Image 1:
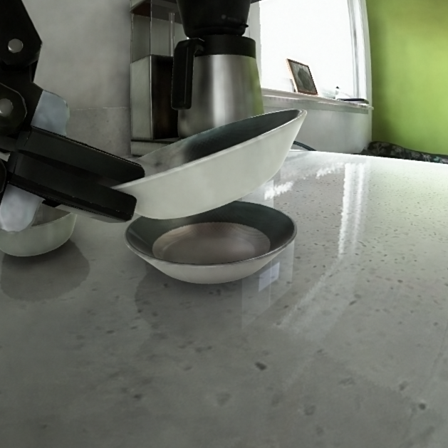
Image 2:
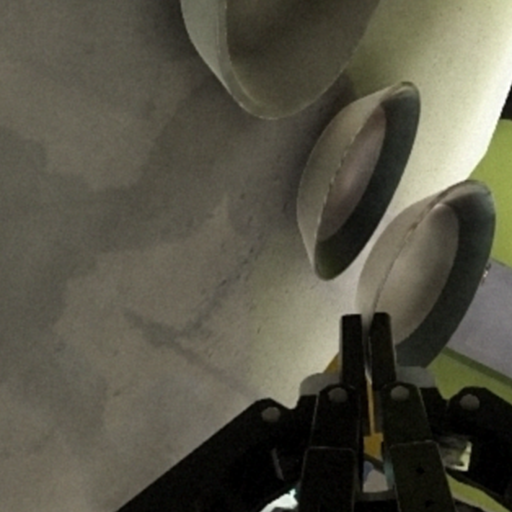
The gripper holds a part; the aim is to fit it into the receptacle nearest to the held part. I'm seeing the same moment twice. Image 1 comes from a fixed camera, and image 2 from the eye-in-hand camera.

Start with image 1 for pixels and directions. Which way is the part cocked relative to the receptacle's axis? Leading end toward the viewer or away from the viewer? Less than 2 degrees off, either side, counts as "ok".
ok

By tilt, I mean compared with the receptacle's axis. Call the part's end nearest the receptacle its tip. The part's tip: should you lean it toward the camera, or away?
toward

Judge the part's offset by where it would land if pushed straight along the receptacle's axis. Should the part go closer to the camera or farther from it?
Farther

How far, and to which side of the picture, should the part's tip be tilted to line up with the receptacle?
17° to the left

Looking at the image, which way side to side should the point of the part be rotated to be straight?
Left

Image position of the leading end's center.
[212, 188]

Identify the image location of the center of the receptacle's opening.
[210, 224]

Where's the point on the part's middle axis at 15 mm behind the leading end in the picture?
[199, 154]

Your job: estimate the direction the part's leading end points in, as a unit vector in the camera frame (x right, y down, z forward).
[0.32, 0.92, 0.23]

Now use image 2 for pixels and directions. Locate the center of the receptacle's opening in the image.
[372, 182]

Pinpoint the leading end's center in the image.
[397, 268]

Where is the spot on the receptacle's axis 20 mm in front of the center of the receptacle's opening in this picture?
[414, 202]

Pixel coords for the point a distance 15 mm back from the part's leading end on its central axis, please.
[428, 284]

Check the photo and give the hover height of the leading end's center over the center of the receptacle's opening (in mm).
25.9

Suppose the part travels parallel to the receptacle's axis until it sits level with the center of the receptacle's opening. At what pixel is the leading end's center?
[342, 241]

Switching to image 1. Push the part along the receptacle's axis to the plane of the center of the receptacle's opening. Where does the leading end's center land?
[214, 246]

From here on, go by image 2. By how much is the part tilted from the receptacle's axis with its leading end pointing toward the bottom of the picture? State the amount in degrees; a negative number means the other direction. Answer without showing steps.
1

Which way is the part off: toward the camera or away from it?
Toward the camera, 2.1 mm.

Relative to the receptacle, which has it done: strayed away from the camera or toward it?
toward

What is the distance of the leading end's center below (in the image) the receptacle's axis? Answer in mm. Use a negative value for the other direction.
27.3

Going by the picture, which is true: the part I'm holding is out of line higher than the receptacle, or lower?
lower
